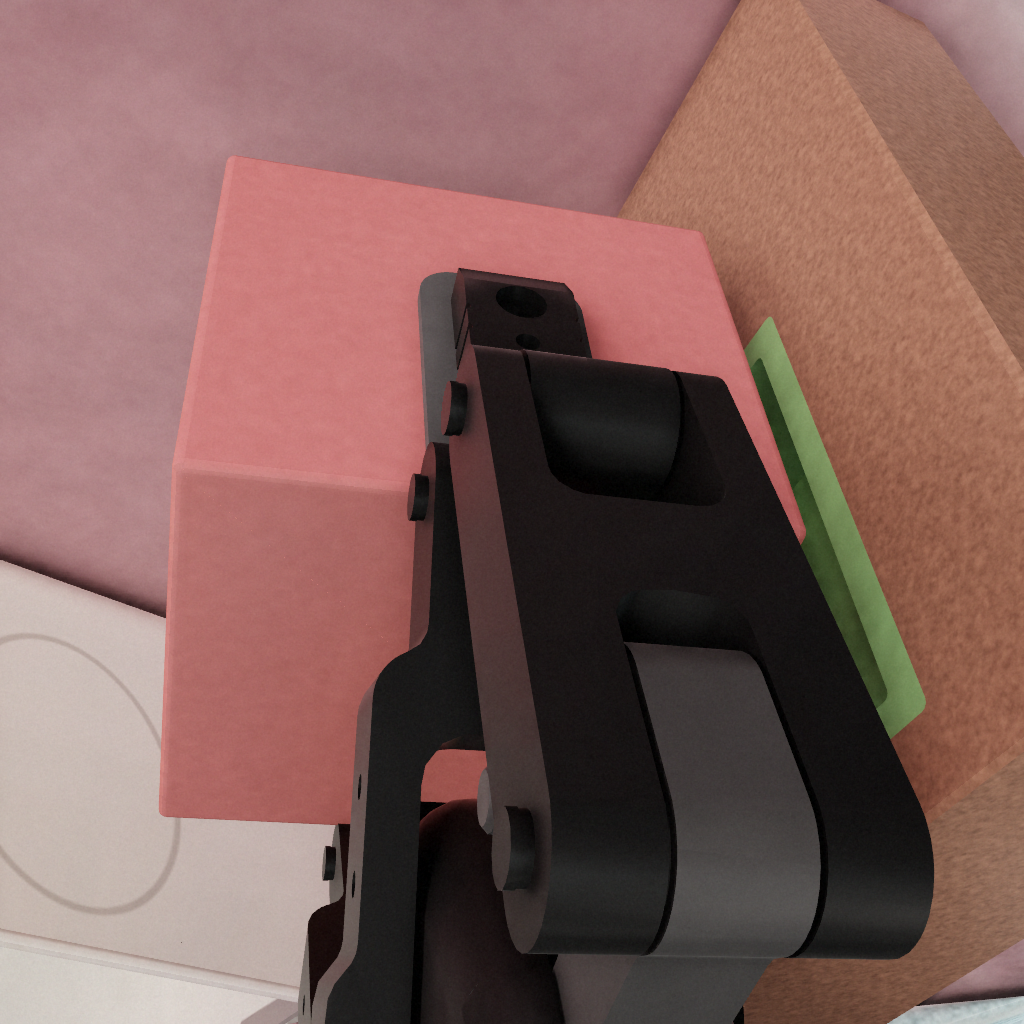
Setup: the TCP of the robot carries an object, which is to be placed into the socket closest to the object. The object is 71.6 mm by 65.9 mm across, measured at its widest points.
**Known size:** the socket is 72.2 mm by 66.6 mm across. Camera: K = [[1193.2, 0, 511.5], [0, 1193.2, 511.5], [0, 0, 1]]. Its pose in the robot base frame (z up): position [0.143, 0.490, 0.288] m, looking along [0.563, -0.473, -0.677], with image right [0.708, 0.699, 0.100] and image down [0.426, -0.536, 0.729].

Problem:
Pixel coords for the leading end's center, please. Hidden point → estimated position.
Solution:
(669, 537)
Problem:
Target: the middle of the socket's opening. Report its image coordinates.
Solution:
(689, 649)
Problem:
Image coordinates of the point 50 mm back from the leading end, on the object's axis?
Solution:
(352, 504)
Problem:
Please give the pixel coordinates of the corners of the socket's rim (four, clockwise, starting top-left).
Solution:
(760, 355), (889, 696), (619, 941), (566, 619)
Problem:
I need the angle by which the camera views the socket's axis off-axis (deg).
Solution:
59°
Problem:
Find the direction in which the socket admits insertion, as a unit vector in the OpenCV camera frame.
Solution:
[0.91, 0.21, 0.36]
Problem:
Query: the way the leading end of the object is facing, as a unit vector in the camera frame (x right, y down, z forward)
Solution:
[0.97, 0.10, 0.21]
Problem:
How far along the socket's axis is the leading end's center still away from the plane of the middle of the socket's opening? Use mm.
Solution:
9.9 mm
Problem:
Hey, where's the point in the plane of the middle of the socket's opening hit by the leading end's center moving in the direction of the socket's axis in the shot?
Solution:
(722, 550)
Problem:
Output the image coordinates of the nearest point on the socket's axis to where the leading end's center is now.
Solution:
(637, 638)
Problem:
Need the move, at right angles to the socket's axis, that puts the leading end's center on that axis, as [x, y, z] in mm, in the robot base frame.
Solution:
[4.9, -13.2, 9.6]
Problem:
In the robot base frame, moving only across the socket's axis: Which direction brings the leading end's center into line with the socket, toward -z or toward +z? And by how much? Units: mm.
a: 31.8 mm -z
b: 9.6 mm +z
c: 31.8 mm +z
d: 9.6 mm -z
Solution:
b
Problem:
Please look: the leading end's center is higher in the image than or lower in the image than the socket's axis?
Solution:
higher
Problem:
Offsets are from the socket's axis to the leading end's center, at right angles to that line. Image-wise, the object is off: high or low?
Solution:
High
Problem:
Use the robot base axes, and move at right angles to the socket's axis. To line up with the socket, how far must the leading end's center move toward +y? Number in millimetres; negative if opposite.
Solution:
-13.2
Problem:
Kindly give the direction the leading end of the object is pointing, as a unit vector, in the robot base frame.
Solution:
[0.85, 0.52, 0.03]
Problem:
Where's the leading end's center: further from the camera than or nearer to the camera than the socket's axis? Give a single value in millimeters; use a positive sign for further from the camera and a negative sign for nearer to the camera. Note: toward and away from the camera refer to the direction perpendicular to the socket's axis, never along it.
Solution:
-3.4
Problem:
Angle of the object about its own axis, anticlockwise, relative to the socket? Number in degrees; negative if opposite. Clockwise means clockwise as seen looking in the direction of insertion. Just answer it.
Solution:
1
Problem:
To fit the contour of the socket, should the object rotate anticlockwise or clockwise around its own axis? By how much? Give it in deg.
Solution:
clockwise, 1°
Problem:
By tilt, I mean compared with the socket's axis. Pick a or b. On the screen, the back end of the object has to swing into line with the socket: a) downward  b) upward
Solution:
b
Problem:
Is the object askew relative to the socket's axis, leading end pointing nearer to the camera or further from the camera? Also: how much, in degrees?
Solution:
nearer, 9°
